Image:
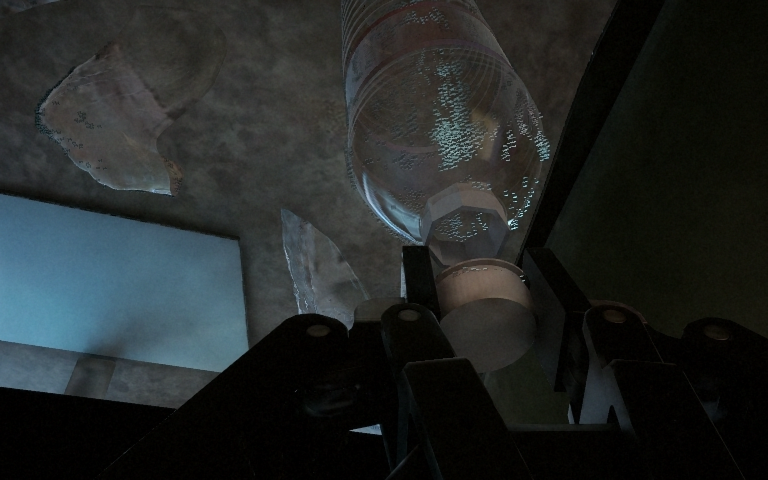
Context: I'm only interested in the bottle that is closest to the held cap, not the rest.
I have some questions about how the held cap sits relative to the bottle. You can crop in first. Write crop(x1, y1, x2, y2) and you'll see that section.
crop(360, 180, 560, 380)
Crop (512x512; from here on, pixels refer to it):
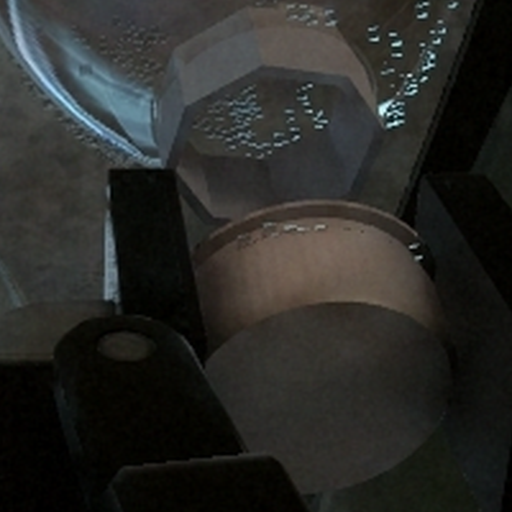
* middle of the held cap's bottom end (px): (297, 310)
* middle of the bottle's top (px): (274, 153)
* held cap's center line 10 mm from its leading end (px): (317, 376)
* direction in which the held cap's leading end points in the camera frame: [-0.08, -0.59, 0.81]
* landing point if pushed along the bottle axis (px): (270, 205)
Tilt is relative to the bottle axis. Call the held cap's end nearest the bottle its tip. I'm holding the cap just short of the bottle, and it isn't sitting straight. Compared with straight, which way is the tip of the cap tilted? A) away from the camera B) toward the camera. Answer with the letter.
A
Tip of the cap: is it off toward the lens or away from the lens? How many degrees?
Away from the lens, 3°
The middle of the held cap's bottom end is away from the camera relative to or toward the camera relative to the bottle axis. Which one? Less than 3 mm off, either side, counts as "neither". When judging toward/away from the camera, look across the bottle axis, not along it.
away
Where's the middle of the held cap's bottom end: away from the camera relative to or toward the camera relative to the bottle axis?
away
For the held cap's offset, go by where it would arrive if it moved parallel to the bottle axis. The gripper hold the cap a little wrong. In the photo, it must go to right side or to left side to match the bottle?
Right side
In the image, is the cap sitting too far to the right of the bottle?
No
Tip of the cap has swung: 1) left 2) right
1
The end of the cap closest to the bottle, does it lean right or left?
It leans left.
